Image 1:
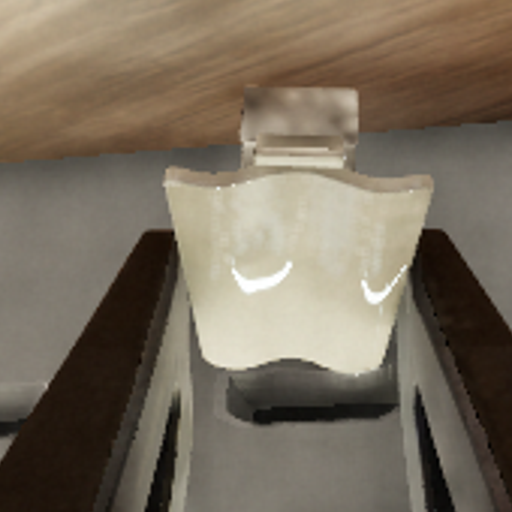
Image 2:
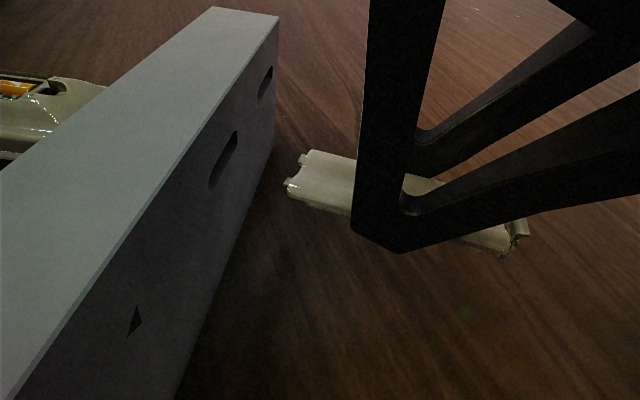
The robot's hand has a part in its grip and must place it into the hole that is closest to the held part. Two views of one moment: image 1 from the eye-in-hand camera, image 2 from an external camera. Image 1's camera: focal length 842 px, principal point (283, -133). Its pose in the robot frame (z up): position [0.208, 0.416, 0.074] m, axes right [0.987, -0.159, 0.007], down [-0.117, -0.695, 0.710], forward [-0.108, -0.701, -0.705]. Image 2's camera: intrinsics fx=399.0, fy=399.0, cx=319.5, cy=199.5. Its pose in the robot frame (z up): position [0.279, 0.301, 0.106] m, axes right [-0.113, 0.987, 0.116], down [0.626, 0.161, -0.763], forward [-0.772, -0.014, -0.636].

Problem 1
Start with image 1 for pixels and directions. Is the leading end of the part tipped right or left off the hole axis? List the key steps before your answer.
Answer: Leading end at (292, 359)
50 mm back along its center line: (297, 200)
If it were straight, that would be at (209, 204)
The difference has a component of 86.9 px right
At about 10.69 px/mm, that's 86.9 / 10.69 = 8.1 mm
Its back end leans asin(8.1 / 50) = 9° that way, so its leading end points left
Answer: left

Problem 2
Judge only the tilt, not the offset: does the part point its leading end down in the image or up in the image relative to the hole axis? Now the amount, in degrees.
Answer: 0 degrees

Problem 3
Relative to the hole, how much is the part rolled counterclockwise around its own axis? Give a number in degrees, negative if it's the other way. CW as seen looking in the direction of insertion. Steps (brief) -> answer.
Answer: Across its leading end, its midline runs from (231, 357) to (352, 361)
Matched to the hole, that would run from (231, 359) to (352, 358)
So it's rolled about 2° clockwise
Answer: -2

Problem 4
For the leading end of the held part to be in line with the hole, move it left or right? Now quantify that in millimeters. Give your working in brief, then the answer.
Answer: Leading end at (292, 359), hole at (313, 395)
Gap along the axis ≈ 19.1 mm
Pushed straight in, it lands at (311, 395)
Its miss has a component of 1.6 px left
Scale that way ≈ 6.62 px/mm
Offset = 1.6 / 6.62 = 0.2 mm
Answer: 0.2 mm right

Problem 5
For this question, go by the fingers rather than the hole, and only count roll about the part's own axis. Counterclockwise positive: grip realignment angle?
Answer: +2°

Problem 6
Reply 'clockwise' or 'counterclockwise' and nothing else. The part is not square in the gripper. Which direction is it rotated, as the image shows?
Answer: clockwise
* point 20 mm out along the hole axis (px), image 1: (292, 356)
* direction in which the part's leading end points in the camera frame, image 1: [0.00, 0.71, 0.71]
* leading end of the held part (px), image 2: (292, 169)
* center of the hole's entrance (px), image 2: (224, 159)
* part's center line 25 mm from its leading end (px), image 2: (381, 193)
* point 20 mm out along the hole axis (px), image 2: (295, 170)
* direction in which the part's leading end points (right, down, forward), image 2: [-0.96, -0.26, 0.14]
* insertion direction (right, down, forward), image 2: [-0.99, -0.16, 0.01]
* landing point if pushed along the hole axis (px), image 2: (224, 158)
